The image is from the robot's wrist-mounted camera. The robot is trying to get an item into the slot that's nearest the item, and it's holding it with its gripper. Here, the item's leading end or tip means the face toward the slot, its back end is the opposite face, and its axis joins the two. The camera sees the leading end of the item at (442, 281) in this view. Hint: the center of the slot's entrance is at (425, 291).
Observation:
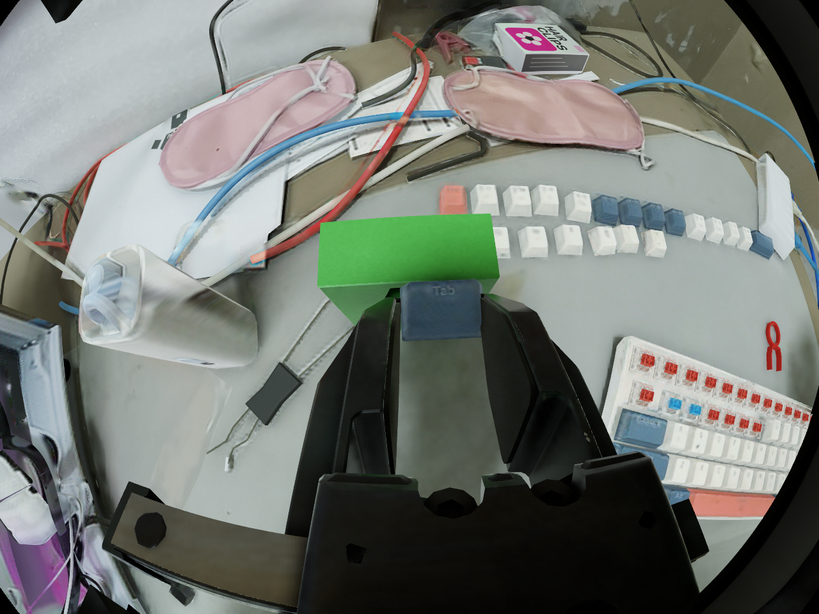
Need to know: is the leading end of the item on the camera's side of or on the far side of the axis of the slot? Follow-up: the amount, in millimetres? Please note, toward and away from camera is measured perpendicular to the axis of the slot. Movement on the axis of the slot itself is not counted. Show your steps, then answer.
Leading end at (442, 281), slot at (425, 291)
Gap along the axis ≈ 1.1 mm
Pushed straight in, it lands at (441, 278)
Its miss has a component of 12.1 px towards the camera
Scale that way ≈ 0.89 px/mm
Offset = 12.1 / 0.89 = 13.6 mm
Answer: Camera's side, 13.6 mm
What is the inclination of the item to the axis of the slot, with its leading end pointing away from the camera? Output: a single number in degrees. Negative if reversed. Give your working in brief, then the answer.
Leading end at (442, 281)
10 mm back along its center line: (444, 312)
If it were straight, that would be at (444, 311)
The difference has a component of 0.5 px away from the camera
At about 0.73 px/mm, that's 0.5 / 0.73 = 0.7 mm
Its back end leans asin(0.7 / 10) = 4° that way, so its leading end points towards the camera
Answer: -4
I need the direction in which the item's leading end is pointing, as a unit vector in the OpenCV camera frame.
[-0.04, -0.98, 0.19]
